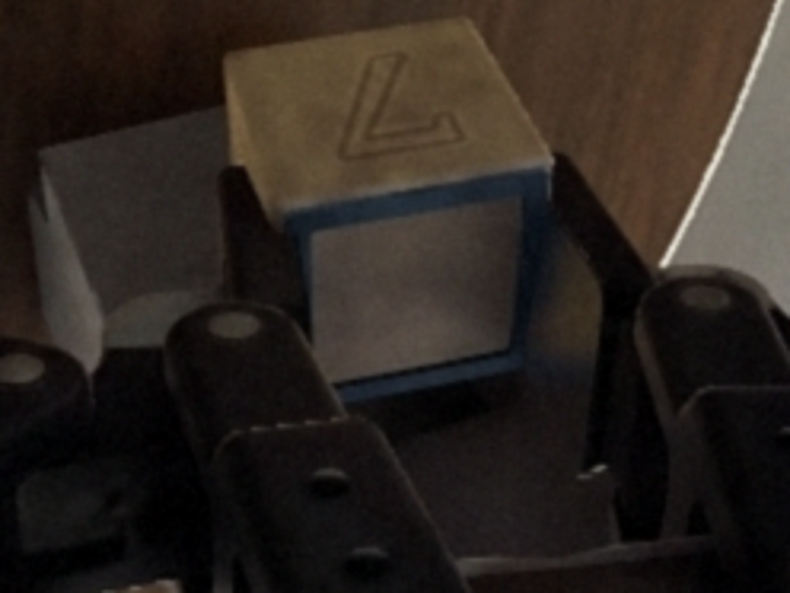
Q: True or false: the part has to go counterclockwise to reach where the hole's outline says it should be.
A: True.
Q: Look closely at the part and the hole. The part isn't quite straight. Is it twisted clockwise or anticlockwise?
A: clockwise
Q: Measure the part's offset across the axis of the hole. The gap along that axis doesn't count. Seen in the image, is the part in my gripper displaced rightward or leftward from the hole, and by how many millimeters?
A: Rightward, 3.2 mm
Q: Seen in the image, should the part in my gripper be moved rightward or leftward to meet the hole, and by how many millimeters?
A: Leftward, 3.2 mm
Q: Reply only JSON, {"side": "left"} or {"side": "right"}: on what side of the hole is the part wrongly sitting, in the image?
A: {"side": "right"}
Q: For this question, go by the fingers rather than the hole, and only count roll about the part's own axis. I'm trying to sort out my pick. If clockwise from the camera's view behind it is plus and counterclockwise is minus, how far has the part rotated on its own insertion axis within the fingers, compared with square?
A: -7°
